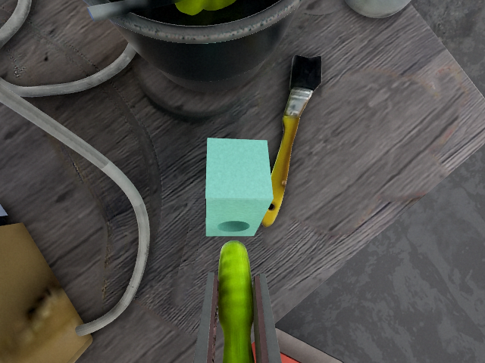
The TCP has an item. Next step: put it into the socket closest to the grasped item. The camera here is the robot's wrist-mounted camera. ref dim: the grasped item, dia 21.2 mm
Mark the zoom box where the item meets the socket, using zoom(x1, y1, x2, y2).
zoom(140, 173, 330, 363)
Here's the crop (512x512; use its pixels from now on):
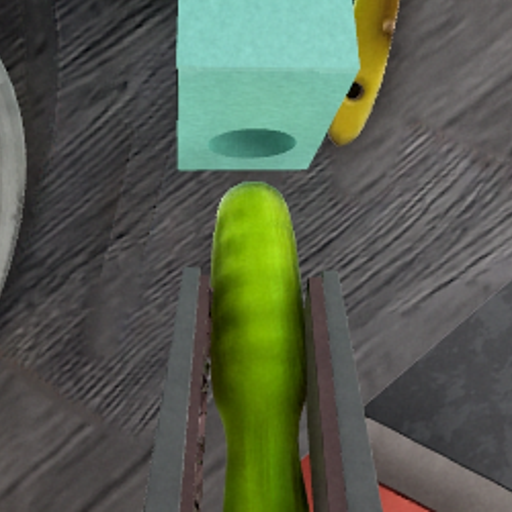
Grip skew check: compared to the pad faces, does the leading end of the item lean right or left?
Left
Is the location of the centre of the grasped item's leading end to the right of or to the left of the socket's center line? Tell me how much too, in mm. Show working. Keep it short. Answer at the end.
Leading end at [251, 190], socket at [252, 144]
Gap along the axis ≈ 11.2 mm
Pushed straight in, it lands at [250, 148]
Its miss has a component of 1.4 px left
Scale that way ≈ 3.84 px/mm
Offset = 1.4 / 3.84 = 0.4 mm
=> 0.4 mm left
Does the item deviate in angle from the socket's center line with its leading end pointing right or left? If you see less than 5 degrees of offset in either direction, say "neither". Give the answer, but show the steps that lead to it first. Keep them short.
Leading end at [251, 190]
50 mm back along its center line: [261, 405]
If it were straight, that would be at [257, 414]
The difference has a component of 3.9 px right
At about 4.7 px/mm, that's 3.9 / 4.7 = 0.8 mm
Its back end leans asin(0.8 / 50) = 1° that way, so its leading end points left
=> neither
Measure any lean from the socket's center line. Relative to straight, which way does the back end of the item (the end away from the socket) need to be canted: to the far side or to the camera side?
Far side
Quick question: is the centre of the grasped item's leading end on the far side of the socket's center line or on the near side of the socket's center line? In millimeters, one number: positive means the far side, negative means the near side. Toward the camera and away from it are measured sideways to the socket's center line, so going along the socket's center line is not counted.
3.0
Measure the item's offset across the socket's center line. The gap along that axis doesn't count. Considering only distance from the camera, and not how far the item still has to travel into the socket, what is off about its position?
It is too far from the camera
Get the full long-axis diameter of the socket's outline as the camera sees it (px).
89
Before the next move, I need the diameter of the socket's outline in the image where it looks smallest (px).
29
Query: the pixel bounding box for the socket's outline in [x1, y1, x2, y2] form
[207, 128, 296, 158]
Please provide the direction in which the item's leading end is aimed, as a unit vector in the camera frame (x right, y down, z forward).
[-0.06, -0.72, 0.69]
